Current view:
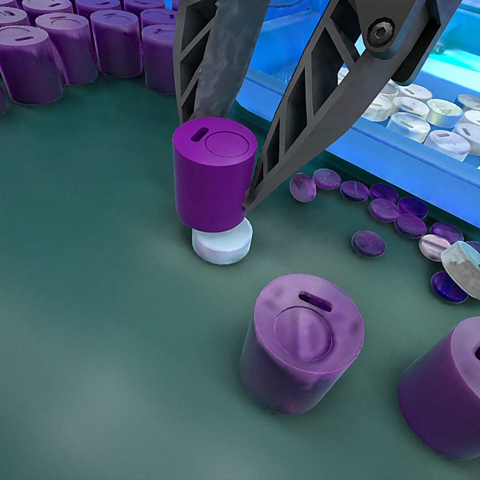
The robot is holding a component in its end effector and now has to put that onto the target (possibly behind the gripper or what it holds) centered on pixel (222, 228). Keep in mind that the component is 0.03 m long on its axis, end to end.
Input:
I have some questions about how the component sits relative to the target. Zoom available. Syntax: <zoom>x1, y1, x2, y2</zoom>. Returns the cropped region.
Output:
<zoom>120, 110, 300, 290</zoom>
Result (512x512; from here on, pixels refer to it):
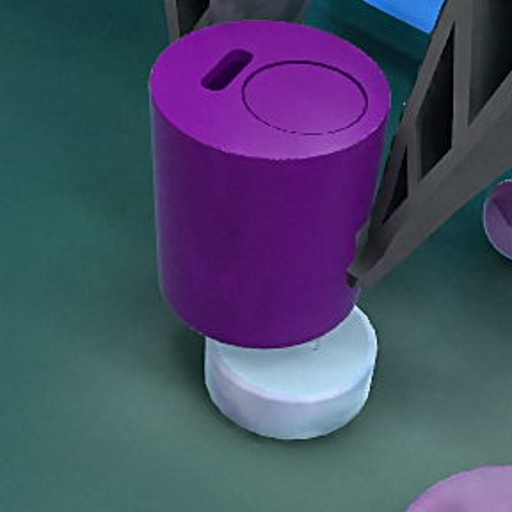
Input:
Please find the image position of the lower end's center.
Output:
[260, 275]
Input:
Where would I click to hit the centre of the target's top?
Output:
[292, 336]
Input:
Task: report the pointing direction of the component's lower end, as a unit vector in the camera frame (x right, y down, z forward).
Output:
[-0.10, 0.65, 0.75]
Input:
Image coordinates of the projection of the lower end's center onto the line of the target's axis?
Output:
[294, 319]
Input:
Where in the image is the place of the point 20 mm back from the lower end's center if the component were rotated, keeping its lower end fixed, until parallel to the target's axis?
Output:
[269, 153]
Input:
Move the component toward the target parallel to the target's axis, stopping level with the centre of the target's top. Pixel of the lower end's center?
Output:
[259, 292]
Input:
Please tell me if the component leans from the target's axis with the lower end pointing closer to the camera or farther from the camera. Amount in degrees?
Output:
1 degree farther
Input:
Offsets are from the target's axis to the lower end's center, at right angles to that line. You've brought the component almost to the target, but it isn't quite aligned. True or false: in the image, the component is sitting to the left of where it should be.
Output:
True
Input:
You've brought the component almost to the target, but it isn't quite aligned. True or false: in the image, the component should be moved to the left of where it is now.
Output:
False
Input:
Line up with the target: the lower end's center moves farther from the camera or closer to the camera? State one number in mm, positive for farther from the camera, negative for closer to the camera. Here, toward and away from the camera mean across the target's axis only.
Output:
-7.8
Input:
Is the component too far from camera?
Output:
Yes
